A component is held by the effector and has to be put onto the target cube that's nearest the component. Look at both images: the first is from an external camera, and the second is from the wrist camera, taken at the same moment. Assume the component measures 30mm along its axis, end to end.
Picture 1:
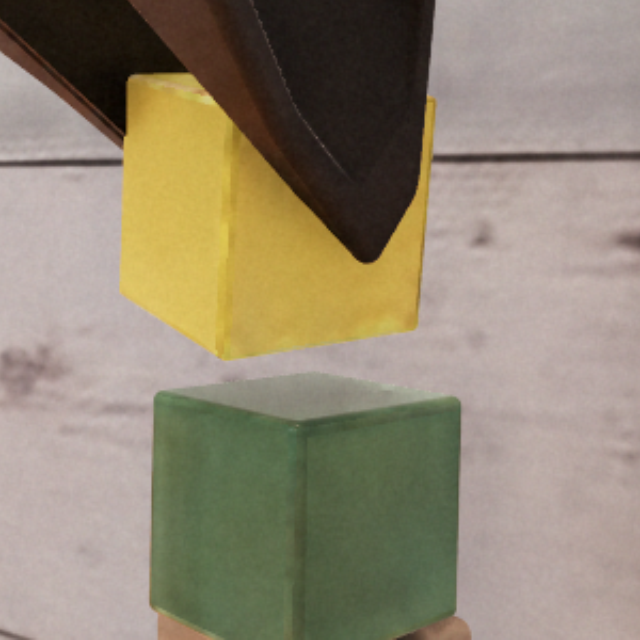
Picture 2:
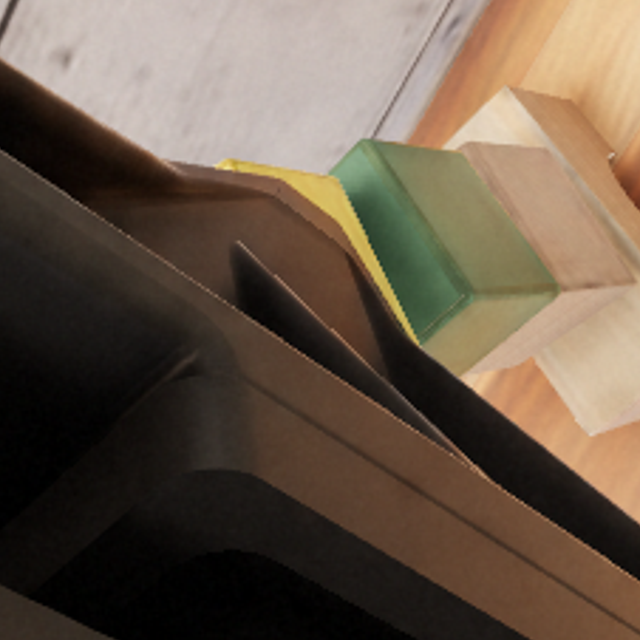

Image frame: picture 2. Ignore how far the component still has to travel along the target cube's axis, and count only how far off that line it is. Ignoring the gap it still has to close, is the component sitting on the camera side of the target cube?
No
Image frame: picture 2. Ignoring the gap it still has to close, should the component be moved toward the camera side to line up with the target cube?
Yes
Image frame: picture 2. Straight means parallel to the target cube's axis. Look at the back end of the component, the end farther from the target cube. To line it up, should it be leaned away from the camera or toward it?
Away
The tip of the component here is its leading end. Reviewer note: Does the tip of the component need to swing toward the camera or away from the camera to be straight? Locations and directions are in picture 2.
The tip needs to swing 11.9° toward the camera.
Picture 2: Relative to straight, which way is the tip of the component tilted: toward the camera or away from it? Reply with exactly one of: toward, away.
away
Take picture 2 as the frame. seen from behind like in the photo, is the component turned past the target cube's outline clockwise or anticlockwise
clockwise
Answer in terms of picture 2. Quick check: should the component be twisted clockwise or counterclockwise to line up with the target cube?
counterclockwise
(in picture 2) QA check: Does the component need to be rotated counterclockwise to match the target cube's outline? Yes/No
Yes
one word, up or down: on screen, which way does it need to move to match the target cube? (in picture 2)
up
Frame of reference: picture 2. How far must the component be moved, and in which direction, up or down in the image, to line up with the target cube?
5 mm up
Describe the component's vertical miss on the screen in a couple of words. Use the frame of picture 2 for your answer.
Too far down
